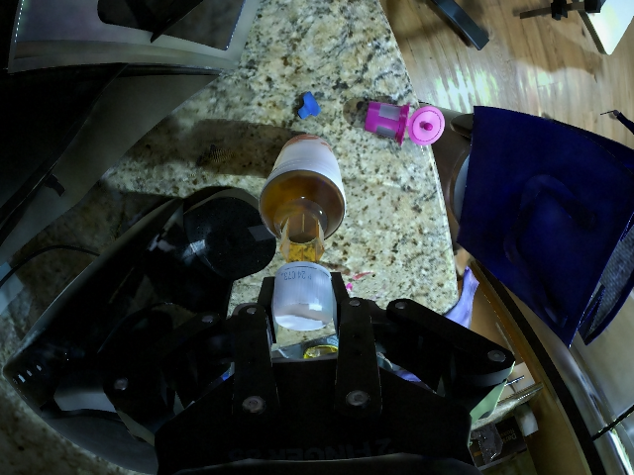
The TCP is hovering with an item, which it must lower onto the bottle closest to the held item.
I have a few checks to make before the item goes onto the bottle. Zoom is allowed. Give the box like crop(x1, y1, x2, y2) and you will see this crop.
crop(230, 200, 400, 370)
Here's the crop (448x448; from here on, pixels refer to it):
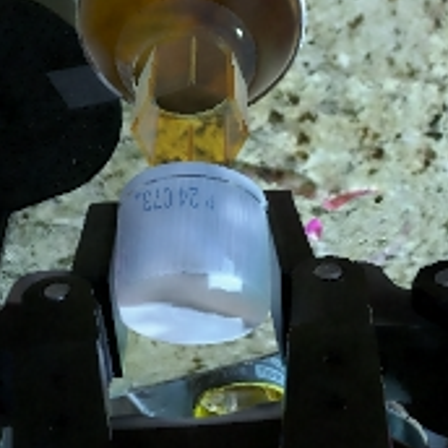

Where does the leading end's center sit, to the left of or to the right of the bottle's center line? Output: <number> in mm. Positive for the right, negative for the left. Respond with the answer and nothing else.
1.5

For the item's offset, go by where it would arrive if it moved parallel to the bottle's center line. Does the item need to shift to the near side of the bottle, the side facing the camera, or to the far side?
near

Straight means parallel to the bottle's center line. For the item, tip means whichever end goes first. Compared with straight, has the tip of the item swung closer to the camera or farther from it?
closer

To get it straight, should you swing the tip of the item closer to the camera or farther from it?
farther

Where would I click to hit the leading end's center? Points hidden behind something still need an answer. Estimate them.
[192, 207]

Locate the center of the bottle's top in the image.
[189, 132]

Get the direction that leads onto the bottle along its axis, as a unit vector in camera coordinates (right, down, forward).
[-0.01, -0.51, 0.86]

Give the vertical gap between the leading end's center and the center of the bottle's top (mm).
15.9 mm

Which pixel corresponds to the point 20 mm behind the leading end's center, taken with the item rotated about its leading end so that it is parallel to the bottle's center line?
[189, 275]

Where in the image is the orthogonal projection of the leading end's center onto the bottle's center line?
[187, 176]

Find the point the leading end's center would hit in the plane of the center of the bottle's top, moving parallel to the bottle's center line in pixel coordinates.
[194, 162]

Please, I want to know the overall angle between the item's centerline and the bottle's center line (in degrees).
15°
